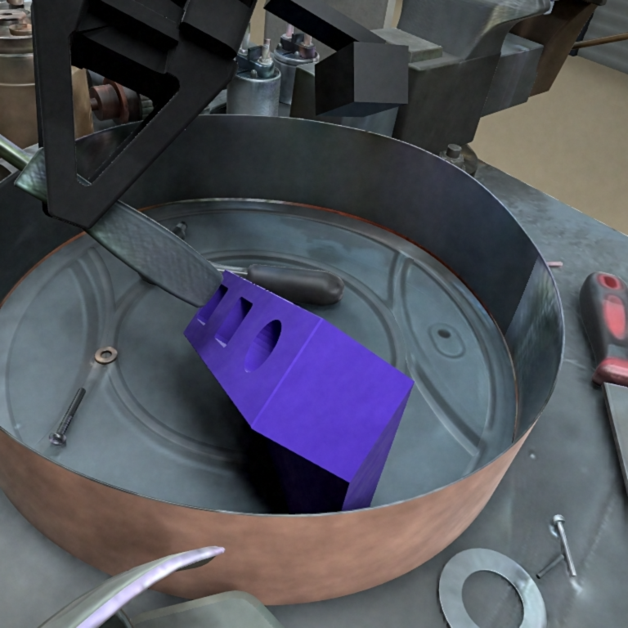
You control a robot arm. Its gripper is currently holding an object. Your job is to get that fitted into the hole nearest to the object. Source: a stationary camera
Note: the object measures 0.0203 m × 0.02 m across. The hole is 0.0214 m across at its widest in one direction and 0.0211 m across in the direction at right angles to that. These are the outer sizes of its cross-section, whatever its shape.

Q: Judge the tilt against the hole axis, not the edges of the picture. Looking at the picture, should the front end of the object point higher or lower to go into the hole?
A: higher

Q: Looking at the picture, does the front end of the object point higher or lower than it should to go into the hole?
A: lower

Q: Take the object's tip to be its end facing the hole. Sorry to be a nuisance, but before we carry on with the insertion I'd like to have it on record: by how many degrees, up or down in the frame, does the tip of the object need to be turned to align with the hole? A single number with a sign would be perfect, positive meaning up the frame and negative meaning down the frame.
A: +2°

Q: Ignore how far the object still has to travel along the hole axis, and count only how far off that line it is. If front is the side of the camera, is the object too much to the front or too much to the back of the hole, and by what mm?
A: Too much to the back, 3.9 mm.

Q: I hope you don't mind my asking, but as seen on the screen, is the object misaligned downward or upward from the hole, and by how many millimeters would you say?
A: Upward, 5.7 mm

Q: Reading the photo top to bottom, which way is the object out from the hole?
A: Toward the top
